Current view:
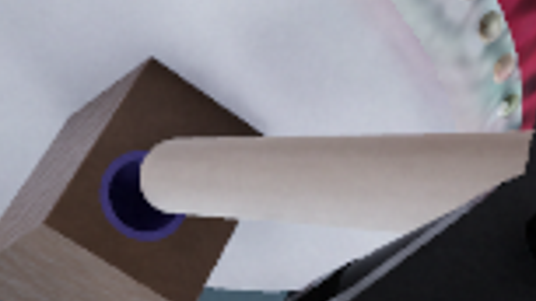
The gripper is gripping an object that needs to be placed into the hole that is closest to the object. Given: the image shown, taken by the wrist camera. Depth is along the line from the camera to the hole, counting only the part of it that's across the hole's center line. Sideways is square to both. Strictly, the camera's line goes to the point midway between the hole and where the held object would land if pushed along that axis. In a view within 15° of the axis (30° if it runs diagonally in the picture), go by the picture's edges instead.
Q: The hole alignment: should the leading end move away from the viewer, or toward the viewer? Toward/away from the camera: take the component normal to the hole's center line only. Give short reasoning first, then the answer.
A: Leading end at (173, 175), hole at (145, 195)
Gap along the axis ≈ 18.1 mm
Pushed straight in, it lands at (134, 198)
Its miss has a component of 11.1 px toward the viewer
Scale that way ≈ 4.16 px/mm
Offset = 11.1 / 4.16 = 2.7 mm
Final answer: Away
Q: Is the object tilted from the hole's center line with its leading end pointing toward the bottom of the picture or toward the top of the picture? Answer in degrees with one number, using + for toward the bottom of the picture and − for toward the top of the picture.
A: -12
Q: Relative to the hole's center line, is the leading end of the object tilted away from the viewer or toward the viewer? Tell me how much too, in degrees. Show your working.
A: Leading end at (173, 175)
50 mm back along its center line: (273, 179)
If it were straight, that would be at (296, 99)
The difference has a component of 53.4 px toward the viewer
At about 4.44 px/mm, that's 53.4 / 4.44 = 12.0 mm
Its rear end leans asin(12.0 / 50) = 14° that way, so its leading end points away from the viewer
Final answer: 14 degrees away
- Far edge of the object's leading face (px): (204, 158)
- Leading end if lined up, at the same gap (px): (184, 171)
